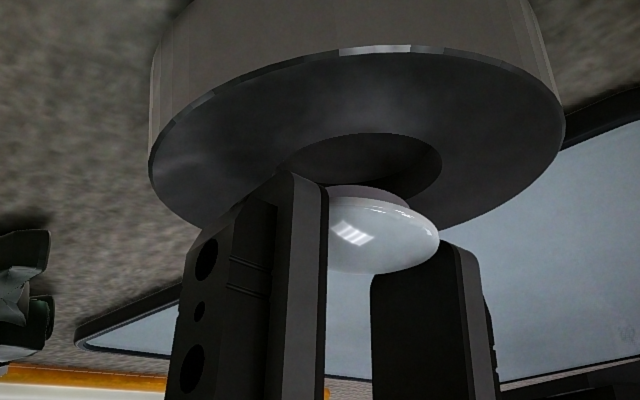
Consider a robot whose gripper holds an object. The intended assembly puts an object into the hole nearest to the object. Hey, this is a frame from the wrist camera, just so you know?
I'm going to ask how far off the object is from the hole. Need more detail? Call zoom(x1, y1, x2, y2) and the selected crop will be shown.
zoom(170, 0, 510, 340)
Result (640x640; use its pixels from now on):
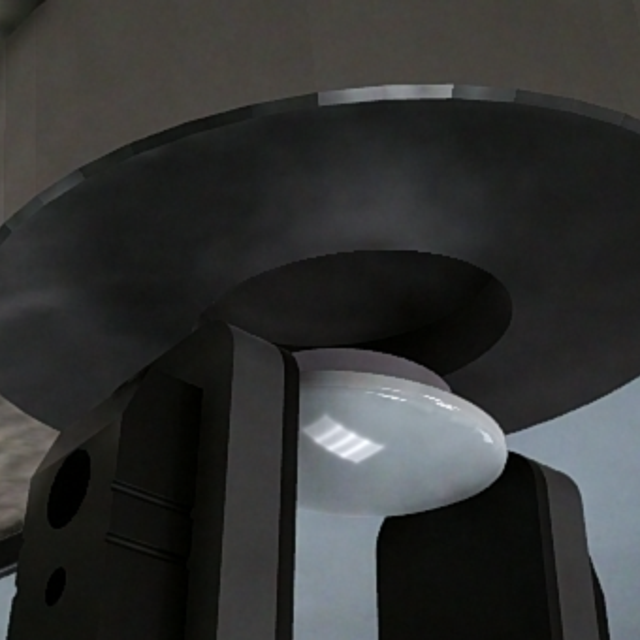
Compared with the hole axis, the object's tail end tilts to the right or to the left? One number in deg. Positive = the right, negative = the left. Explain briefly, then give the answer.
Leading end at (350, 394)
10 mm back along its center line: (342, 493)
If it were straight, that would be at (362, 493)
The difference has a component of 19.7 px to the left
At about 10.89 px/mm, that's 19.7 / 10.89 = 1.8 mm
Its tail end leans asin(1.8 / 10) = 10° that way, so its leading end points to the right
=> -10
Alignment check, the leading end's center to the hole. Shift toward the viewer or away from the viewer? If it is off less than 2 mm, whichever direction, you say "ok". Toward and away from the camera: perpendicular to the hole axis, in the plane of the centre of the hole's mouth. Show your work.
Leading end at (350, 394), hole at (351, 333)
Gap along the axis ≈ 4.7 mm
Pushed straight in, it lands at (345, 350)
Its miss has a component of 16.1 px away from the viewer
Scale that way ≈ 4.63 px/mm
Offset = 16.1 / 4.63 = 3.5 mm
=> Toward
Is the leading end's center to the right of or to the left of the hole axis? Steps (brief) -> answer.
Leading end at (350, 394), hole at (351, 333)
Gap along the axis ≈ 4.7 mm
Pushed straight in, it lands at (345, 350)
Its miss has a component of 7.9 px to the left
Scale that way ≈ 10.47 px/mm
Offset = 7.9 / 10.47 = 0.8 mm
=> Left
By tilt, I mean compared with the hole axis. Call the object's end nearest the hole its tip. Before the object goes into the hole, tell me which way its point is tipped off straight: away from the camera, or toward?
Away
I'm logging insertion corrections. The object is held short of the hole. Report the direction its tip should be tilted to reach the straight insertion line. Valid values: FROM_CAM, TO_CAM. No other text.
TO_CAM
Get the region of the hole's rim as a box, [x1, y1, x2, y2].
[190, 250, 512, 400]
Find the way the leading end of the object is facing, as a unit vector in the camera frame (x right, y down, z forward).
[0.10, -0.90, 0.43]
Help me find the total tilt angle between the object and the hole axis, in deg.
11
